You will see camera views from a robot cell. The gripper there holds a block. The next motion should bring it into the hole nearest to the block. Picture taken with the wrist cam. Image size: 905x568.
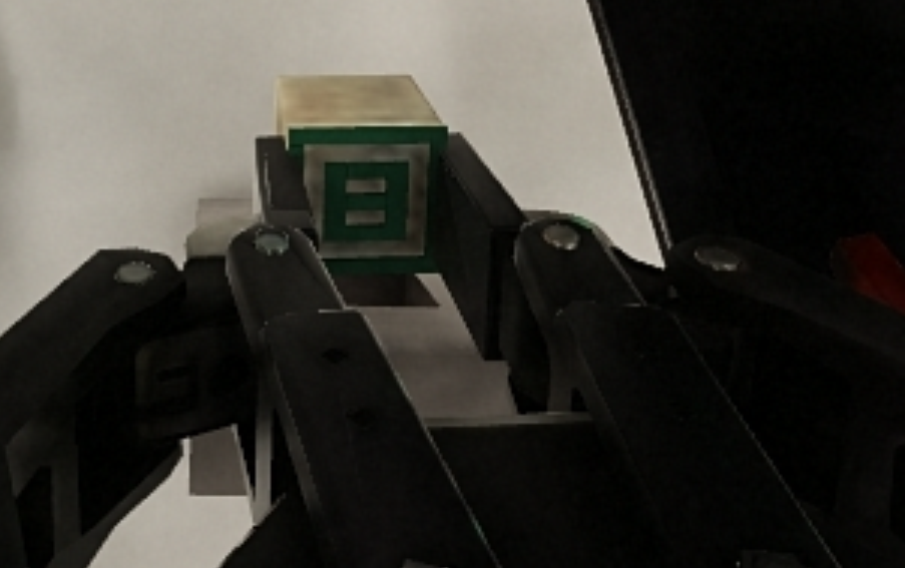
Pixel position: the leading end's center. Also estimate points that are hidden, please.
(350,234)
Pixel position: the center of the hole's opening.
(350,281)
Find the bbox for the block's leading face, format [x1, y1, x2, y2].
[273, 199, 441, 276]
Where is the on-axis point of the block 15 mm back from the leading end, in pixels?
(352,163)
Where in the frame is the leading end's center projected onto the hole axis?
(351,226)
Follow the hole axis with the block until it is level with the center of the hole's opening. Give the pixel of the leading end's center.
(349,292)
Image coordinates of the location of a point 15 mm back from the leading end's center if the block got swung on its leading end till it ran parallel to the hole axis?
(352,157)
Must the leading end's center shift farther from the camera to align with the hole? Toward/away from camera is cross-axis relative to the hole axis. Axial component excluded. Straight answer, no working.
Yes
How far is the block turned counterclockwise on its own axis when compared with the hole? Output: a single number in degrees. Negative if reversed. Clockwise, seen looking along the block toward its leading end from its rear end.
+1
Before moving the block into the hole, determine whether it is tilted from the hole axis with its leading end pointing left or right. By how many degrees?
0°
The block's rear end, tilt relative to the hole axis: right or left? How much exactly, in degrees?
0°
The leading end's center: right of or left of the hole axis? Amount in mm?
0.1 mm left
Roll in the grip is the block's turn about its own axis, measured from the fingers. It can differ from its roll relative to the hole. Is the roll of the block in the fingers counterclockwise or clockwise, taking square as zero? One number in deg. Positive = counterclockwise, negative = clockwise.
0
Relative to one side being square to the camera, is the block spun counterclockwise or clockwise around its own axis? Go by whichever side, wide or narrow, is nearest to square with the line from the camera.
Counterclockwise
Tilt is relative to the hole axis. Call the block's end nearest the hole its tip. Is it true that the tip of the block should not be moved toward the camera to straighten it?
No
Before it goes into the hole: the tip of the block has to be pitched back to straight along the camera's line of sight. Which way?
Toward the lens
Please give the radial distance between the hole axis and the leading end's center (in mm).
6.9
